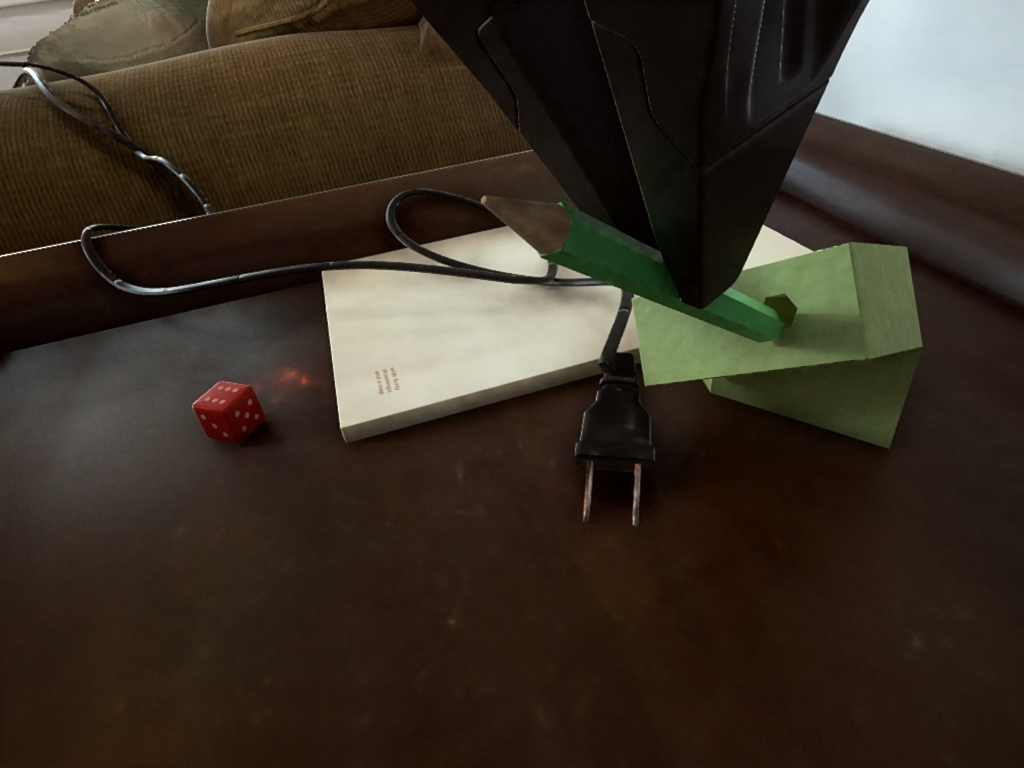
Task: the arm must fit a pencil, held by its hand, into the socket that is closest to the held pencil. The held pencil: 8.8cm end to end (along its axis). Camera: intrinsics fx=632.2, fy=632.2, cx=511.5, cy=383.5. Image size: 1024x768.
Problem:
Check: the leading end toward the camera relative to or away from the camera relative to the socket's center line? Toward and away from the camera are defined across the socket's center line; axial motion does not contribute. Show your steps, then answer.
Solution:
Leading end at [766, 326], socket at [778, 312]
Gap along the axis ≈ 2.4 mm
Pushed straight in, it lands at [772, 325]
Its miss has a component of 7.2 px away from the camera
Scale that way ≈ 4.4 px/mm
Offset = 7.2 / 4.4 = 1.6 mm
Answer: Away
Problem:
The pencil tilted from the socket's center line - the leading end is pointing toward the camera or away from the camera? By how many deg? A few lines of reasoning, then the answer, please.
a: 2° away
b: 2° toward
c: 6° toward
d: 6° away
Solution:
Leading end at [766, 326]
50 mm back along its center line: [649, 273]
If it were straight, that would be at [625, 342]
The difference has a component of 25.0 px toward the camera
At about 4.92 px/mm, that's 25.0 / 4.92 = 5.1 mm
Its back end leans asin(5.1 / 50) = 6° that way, so its leading end points away from the camera
Answer: d
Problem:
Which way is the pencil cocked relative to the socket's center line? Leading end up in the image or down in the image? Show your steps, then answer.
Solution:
Leading end at [766, 326]
50 mm back along its center line: [649, 273]
If it were straight, that would be at [625, 342]
The difference has a component of 65.2 px up in the image
At about 6.05 px/mm, that's 65.2 / 6.05 = 10.8 mm
Its back end leans asin(10.8 / 50) = 12° that way, so its leading end points down in the image
Answer: Down
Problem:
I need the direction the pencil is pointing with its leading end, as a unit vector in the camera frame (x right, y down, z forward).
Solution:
[0.68, 0.11, 0.73]
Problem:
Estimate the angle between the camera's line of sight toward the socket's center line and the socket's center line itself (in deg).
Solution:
26°
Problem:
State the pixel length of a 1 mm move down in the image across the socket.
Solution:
4.5
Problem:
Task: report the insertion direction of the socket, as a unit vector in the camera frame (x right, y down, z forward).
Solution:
[0.74, -0.11, 0.66]
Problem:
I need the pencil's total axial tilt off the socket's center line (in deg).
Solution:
14°
